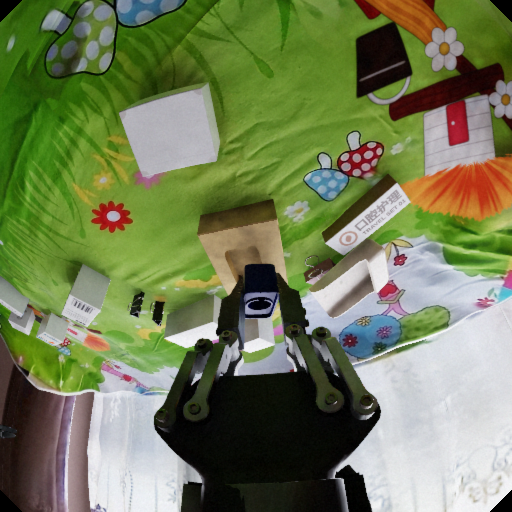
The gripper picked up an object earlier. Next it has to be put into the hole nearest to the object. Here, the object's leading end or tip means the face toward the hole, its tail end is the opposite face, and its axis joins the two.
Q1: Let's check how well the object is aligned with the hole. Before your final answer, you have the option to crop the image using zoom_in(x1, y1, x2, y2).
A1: zoom_in(210, 230, 320, 340)
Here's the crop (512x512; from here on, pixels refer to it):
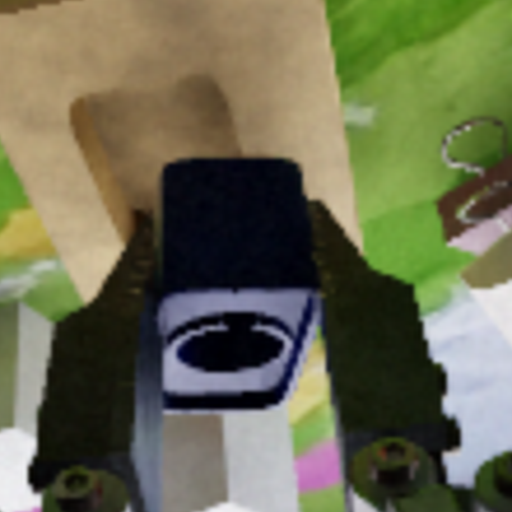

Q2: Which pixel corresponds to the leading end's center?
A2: (220, 227)

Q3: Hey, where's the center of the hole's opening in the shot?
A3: (171, 179)

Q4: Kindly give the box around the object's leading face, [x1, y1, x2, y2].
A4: [149, 149, 307, 291]

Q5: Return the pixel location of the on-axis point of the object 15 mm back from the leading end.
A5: (226, 305)

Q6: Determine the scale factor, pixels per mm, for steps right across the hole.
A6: 5.6

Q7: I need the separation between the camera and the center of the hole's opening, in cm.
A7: 19.8 cm

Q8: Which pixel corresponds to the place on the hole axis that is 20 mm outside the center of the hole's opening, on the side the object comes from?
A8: (176, 271)

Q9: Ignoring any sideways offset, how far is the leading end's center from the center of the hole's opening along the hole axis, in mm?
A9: 11.8 mm

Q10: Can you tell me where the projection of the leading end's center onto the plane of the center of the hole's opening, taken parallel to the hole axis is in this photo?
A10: (216, 175)

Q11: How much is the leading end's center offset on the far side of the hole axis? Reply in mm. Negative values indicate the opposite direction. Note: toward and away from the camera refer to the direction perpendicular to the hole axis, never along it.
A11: -0.3

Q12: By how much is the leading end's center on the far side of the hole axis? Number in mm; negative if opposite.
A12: -0.3

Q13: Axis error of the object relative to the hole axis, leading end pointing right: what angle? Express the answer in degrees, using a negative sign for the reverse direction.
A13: 0

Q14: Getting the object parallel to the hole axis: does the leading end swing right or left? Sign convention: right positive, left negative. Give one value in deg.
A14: 0

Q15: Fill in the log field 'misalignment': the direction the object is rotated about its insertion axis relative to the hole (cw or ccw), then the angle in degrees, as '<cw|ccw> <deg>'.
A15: cw 15

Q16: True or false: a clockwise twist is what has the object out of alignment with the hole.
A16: True

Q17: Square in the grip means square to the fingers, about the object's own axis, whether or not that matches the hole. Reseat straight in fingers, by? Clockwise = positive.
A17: -11°

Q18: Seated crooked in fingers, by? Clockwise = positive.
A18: +11°

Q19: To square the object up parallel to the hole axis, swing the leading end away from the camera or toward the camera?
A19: Away

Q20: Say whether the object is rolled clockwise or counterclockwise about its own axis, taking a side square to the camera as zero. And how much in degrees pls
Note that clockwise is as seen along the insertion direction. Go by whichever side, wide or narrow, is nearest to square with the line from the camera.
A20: Clockwise, 7°
